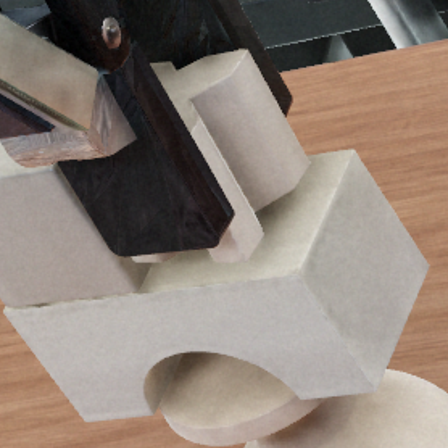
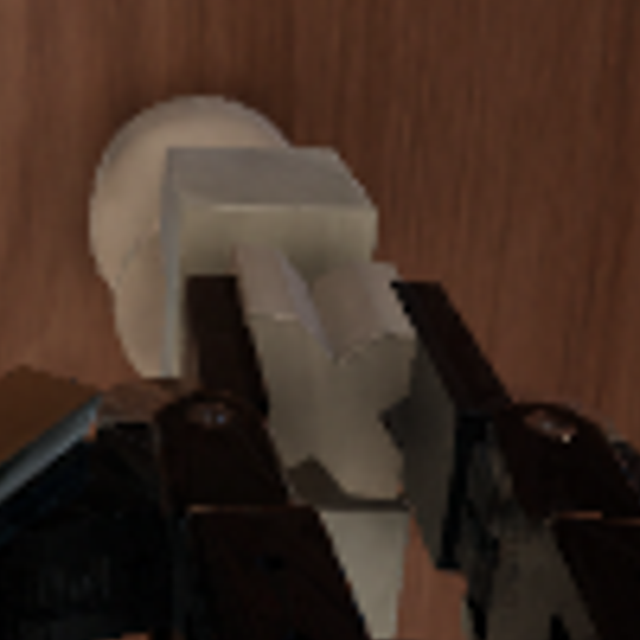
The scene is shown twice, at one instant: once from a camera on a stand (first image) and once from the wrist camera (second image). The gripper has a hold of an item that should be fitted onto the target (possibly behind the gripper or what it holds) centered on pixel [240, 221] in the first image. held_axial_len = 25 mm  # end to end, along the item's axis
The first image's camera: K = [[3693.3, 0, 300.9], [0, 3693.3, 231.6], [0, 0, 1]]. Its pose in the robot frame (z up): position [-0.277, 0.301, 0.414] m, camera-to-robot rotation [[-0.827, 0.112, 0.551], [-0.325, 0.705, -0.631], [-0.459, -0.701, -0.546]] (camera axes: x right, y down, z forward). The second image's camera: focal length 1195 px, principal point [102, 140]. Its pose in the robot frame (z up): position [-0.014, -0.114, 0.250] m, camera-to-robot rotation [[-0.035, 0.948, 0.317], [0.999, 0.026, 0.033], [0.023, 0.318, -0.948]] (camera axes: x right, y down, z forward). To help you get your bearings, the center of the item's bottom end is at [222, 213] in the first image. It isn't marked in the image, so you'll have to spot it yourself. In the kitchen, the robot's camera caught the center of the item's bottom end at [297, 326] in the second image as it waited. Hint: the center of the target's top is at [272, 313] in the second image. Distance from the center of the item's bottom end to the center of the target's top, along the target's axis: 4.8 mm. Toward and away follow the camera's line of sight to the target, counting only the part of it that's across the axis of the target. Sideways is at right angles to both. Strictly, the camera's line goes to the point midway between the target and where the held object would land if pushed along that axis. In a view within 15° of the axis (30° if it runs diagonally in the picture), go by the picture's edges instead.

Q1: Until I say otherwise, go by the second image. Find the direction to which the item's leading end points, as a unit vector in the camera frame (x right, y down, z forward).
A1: [0.02, -0.28, 0.96]

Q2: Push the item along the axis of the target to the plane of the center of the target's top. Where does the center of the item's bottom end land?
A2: [291, 312]

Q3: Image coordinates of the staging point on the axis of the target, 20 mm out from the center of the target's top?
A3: [295, 380]

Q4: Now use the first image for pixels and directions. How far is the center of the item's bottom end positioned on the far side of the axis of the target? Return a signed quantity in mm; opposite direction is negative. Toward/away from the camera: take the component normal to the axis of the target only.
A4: -2.4

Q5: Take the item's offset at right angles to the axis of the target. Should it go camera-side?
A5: No.

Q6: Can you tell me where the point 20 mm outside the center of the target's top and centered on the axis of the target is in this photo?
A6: [182, 134]

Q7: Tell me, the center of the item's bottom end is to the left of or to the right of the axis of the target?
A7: left

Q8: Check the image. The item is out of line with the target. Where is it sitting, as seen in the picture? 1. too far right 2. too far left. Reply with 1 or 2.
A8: 2

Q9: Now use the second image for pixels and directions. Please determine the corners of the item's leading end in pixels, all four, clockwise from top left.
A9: [231, 239], [394, 263], [360, 410], [202, 387]

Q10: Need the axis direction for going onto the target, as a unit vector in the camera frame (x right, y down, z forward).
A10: [-0.02, -0.32, 0.95]

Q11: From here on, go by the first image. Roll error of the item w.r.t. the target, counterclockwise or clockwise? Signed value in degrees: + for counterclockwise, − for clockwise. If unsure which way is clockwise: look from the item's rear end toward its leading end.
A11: -6.5

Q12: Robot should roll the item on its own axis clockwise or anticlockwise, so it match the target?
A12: anticlockwise

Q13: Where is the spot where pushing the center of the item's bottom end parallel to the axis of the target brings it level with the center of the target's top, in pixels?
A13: [235, 233]

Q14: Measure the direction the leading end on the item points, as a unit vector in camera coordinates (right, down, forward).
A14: [0.41, 0.73, 0.54]

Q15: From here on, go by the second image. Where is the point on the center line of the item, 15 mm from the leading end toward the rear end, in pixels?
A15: [312, 373]

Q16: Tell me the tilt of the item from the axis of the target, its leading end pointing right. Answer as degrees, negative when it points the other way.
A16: +1.2

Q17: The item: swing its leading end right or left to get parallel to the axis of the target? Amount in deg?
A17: left, 1.2°
